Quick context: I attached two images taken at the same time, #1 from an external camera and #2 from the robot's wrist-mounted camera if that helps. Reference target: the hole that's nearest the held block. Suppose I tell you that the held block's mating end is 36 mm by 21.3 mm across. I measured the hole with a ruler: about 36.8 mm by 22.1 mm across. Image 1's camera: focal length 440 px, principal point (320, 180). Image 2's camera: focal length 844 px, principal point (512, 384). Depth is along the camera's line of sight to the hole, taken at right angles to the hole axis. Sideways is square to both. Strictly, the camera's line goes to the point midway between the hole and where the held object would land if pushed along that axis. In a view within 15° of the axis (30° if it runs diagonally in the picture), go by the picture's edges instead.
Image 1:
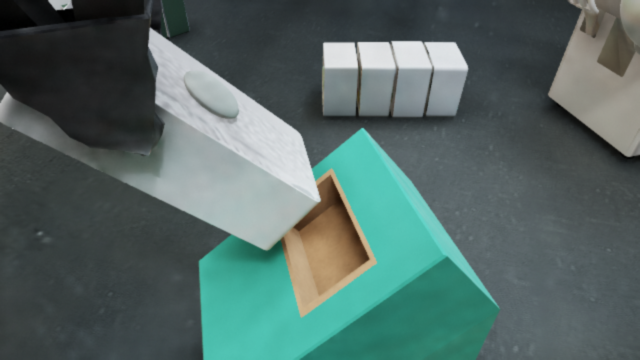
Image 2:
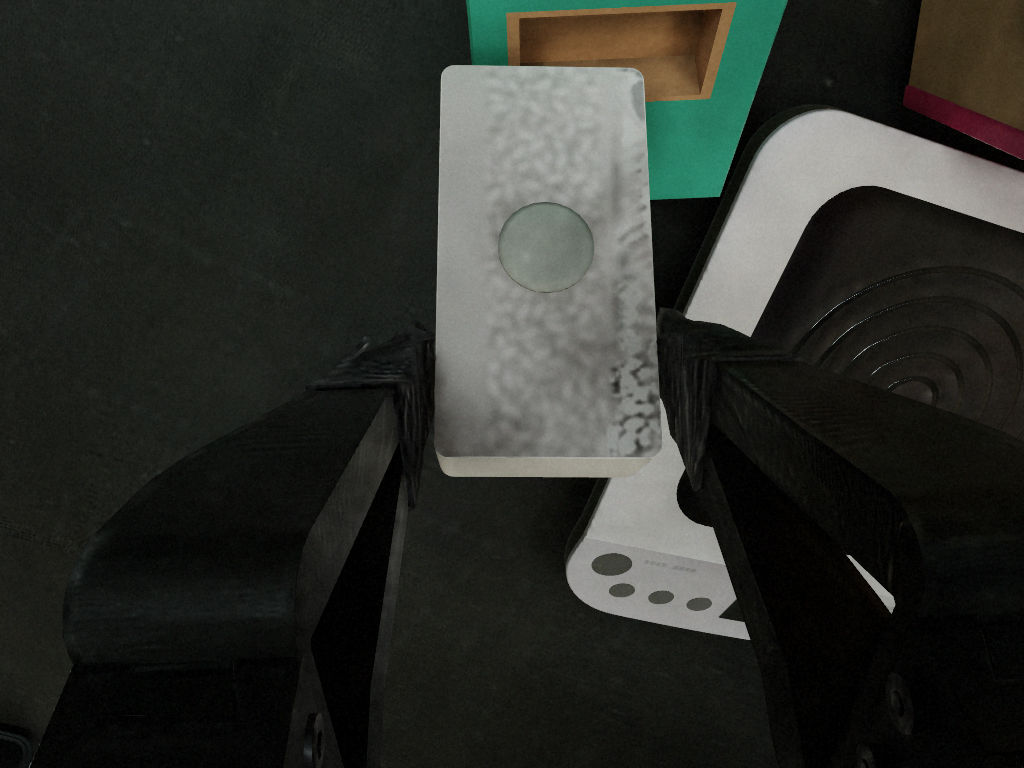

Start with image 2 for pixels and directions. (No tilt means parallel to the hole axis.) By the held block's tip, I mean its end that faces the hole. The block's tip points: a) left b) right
b
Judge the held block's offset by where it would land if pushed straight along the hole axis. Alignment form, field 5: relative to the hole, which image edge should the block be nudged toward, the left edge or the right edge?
Right edge
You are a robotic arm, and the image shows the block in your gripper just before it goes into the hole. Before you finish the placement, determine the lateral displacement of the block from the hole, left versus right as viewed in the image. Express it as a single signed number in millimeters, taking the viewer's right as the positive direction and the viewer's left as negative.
-15 mm
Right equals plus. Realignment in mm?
15 mm
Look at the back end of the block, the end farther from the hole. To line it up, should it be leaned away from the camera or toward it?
Toward it
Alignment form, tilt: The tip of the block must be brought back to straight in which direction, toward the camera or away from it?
The tip must be brought back 8.1° away from the camera.
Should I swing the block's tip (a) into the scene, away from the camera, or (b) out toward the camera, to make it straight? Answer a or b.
a
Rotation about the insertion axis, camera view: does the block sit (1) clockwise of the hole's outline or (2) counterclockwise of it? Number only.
1
